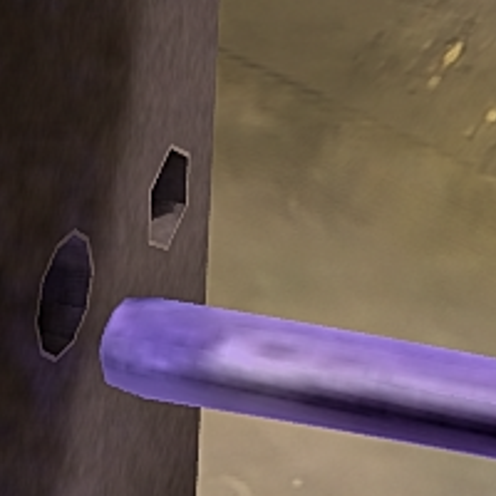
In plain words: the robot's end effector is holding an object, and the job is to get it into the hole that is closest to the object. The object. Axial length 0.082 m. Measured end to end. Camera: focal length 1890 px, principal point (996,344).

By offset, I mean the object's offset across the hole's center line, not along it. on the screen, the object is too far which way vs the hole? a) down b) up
a
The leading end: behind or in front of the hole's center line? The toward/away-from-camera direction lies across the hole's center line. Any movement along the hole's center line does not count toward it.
behind
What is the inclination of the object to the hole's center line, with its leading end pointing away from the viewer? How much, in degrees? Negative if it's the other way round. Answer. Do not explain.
0
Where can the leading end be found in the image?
(108,339)
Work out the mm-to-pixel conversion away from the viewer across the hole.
5.8
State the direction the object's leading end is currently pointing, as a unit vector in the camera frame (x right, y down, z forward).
[-0.97, -0.21, -0.09]
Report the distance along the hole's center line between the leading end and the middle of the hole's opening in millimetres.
3 mm
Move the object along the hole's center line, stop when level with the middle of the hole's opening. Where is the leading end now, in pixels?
(64,331)
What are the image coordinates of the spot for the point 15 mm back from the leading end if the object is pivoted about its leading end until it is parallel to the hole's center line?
(333,383)
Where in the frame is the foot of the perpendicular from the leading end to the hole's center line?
(109,304)
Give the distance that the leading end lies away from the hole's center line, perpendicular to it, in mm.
3
